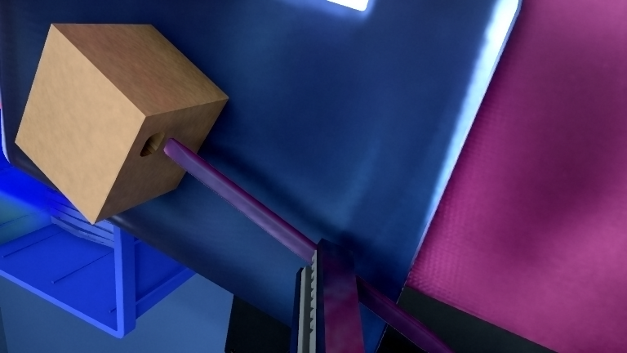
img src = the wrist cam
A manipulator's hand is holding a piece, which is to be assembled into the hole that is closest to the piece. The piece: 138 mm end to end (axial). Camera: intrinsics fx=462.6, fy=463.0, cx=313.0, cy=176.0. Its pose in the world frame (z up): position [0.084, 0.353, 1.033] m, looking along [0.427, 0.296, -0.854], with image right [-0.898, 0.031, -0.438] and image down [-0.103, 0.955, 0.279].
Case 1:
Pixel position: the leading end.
[166, 143]
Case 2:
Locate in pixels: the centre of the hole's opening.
[152, 144]
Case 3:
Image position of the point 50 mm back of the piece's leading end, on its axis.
[272, 223]
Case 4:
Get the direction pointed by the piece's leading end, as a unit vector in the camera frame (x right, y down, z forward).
[-0.80, -0.59, 0.10]
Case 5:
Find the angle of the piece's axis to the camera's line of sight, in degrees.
67.6 deg
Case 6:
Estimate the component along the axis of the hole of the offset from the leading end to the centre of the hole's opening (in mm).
5 mm
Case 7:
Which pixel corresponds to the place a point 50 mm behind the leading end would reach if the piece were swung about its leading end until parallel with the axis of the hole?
[261, 236]
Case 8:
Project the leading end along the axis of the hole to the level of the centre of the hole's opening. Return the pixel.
[158, 135]
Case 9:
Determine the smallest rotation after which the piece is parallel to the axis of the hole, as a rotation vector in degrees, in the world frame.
[4, 4, -5]
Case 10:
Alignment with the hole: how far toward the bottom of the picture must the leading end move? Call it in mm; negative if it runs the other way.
4
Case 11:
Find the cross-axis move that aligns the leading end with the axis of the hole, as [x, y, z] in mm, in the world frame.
[2.7, 3.4, 0.8]
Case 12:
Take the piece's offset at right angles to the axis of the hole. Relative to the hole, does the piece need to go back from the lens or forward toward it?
Back from the lens, 2 mm.
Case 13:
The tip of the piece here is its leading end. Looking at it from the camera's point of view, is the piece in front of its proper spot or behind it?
front
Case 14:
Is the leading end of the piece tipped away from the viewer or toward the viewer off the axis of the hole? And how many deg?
Toward, 1.3 deg
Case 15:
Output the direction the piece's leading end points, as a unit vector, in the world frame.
[0.83, -0.56, 0.10]
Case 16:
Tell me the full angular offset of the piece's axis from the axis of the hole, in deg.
7.3 deg
